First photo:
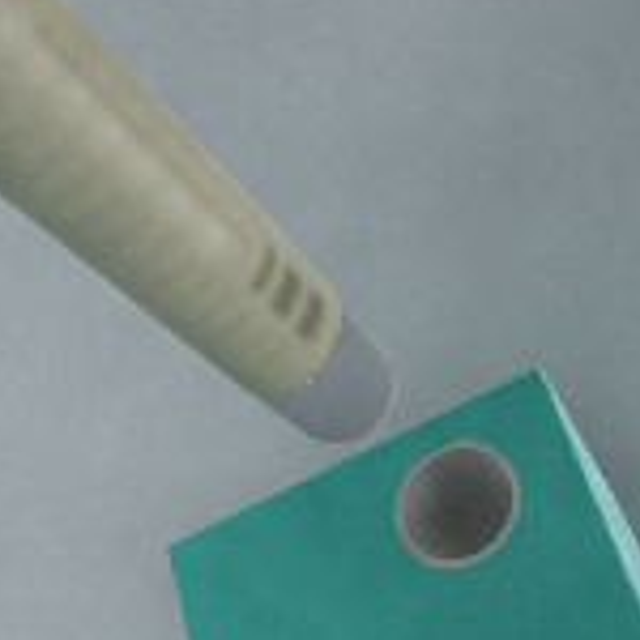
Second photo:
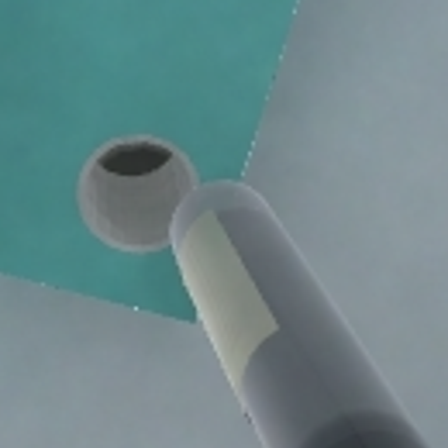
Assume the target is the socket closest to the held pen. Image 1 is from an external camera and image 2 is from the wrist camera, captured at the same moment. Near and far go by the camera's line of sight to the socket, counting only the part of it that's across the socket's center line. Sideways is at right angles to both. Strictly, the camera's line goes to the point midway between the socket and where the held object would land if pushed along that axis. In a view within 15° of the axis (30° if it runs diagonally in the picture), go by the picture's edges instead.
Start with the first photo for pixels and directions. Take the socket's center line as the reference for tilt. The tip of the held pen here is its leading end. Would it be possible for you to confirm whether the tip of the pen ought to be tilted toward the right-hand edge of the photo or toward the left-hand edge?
It ought to be tilted toward the left-hand edge.

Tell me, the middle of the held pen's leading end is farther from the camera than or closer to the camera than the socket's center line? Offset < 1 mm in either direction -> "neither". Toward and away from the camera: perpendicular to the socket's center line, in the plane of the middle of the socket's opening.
Farther

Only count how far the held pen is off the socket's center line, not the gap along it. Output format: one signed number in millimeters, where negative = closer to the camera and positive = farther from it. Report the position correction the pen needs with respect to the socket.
-6.8

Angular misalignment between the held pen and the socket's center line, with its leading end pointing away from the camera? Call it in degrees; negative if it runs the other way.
-5

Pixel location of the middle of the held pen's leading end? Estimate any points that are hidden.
(355, 402)

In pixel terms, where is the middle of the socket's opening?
(455, 503)

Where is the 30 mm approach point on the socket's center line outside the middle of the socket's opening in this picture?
(296, 339)

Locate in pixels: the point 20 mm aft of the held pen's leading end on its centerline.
(204, 262)

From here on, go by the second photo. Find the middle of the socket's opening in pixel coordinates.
(140, 193)

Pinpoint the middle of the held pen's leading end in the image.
(217, 223)

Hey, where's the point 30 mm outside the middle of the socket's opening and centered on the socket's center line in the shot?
(153, 299)

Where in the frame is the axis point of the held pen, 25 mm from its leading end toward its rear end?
(264, 306)

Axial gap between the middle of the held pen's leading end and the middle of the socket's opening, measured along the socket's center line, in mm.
11.9 mm

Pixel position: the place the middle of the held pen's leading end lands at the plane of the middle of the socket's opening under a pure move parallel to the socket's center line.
(208, 185)

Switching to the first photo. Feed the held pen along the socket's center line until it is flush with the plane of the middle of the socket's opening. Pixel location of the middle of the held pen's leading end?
(409, 458)

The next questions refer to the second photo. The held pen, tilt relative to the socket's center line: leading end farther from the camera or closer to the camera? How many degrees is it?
1° farther
